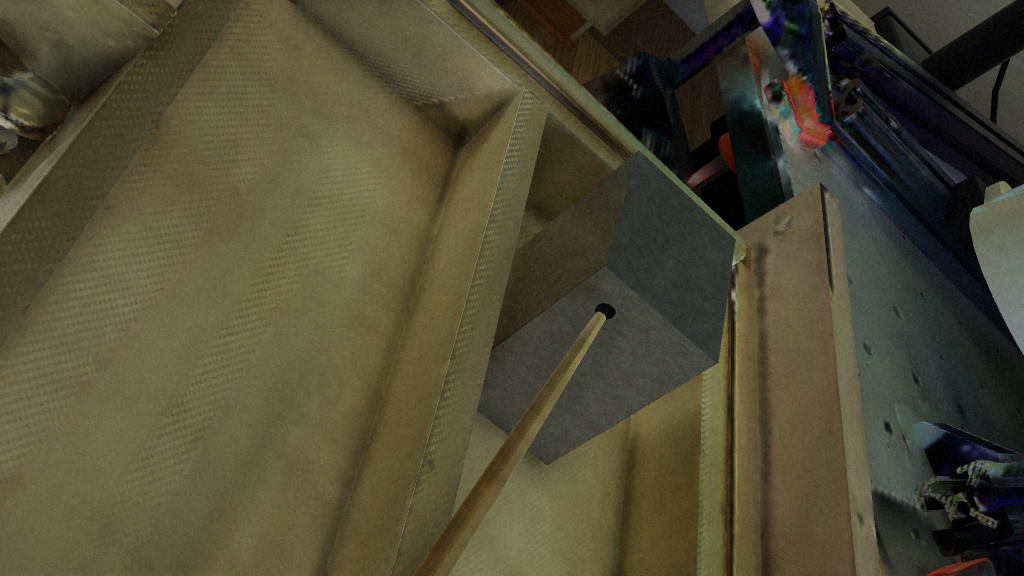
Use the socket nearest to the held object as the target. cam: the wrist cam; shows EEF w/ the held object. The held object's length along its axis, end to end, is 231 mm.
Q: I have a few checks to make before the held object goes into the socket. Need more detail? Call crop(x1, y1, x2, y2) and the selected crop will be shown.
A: crop(550, 230, 720, 400)
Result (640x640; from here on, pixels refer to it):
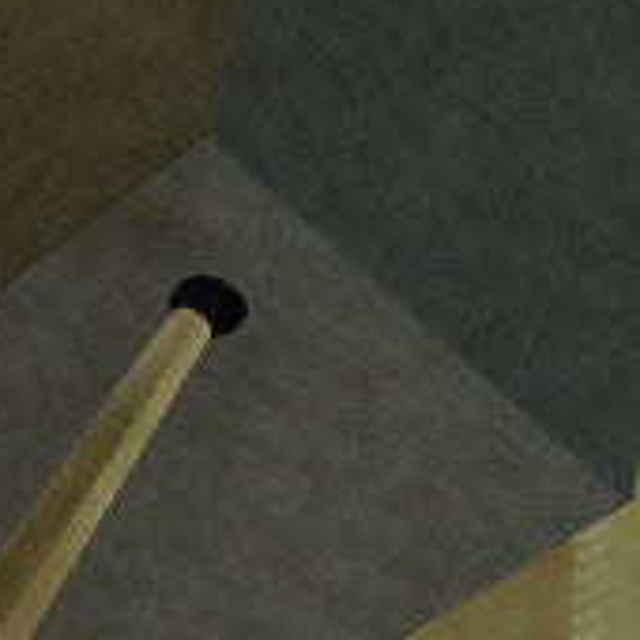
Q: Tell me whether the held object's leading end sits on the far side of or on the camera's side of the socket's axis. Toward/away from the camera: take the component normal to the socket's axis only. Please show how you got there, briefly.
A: Leading end at (189, 325), socket at (208, 306)
Gap along the axis ≈ 10.8 mm
Pushed straight in, it lands at (219, 223)
Its miss has a component of 82.6 px towards the camera
Scale that way ≈ 11.36 px/mm
Offset = 82.6 / 11.36 = 7.3 mm
So: Camera's side
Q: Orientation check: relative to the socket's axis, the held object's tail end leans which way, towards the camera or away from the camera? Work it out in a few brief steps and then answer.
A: If it were straight, the held object would be seen about 41° from end-on
It's seen about 46° from end-on
Its tail end leans 46 - 41 = 5° away from the camera, so its leading end points towards the camera
So: Away
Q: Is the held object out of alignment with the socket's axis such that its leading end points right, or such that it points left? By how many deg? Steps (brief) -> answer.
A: Leading end at (189, 325)
10 mm back along its center line: (126, 422)
If it were straight, that would be at (161, 426)
The difference has a component of 34.3 px left
At about 15.98 px/mm, that's 34.3 / 15.98 = 2.1 mm
Its tail end leans asin(2.1 / 10) = 12° that way, so its leading end points right
So: 12 degrees right
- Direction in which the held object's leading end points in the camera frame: [0.46, -0.59, 0.67]
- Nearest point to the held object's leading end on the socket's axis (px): (178, 409)
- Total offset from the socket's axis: 7.3 mm
